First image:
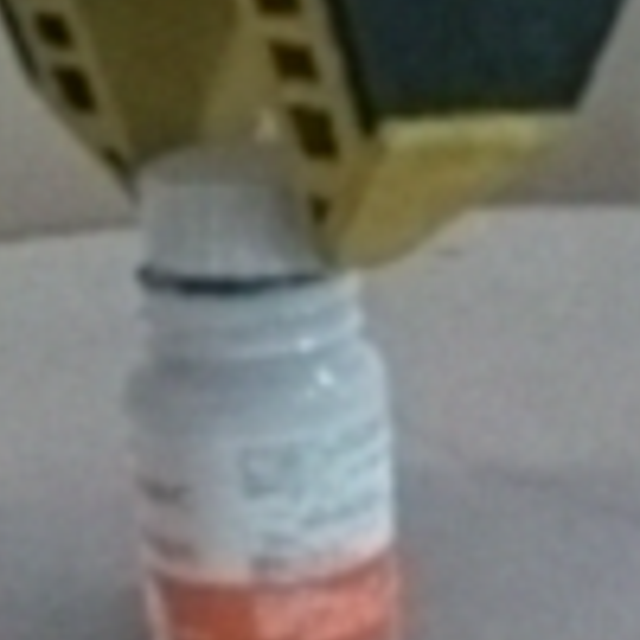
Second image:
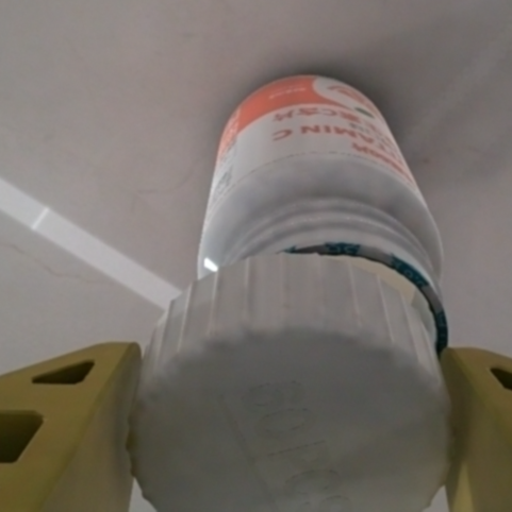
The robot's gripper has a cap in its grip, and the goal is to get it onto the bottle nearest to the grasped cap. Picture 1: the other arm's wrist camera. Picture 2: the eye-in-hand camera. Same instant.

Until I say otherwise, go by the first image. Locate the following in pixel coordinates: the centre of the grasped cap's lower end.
[275, 246]
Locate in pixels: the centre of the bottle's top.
[243, 262]
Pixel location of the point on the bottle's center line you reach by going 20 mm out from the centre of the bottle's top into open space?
[234, 149]
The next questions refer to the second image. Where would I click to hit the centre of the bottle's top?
[330, 348]
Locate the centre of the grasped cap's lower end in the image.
[289, 374]
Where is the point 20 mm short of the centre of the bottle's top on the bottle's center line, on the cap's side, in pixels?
[344, 453]
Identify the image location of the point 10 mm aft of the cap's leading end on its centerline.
[291, 426]
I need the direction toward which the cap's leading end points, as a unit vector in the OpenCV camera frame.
[-0.02, -0.42, 0.91]
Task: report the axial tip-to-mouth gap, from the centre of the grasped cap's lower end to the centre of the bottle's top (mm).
3.3
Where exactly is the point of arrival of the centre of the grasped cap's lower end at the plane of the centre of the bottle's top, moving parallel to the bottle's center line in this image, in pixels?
[289, 359]
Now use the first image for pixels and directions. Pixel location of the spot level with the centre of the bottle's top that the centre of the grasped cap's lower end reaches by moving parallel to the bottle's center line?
[276, 265]
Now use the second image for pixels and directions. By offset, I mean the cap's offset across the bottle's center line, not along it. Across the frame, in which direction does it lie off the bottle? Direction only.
left
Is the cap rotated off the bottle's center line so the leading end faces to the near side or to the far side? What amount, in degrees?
1° to the near side
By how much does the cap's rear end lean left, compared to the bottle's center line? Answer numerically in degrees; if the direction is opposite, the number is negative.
1
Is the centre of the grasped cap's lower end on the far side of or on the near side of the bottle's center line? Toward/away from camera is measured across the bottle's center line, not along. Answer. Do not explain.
far side
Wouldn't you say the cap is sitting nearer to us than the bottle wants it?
No
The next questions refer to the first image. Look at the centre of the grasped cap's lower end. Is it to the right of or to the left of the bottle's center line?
right
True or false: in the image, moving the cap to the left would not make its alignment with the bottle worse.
True
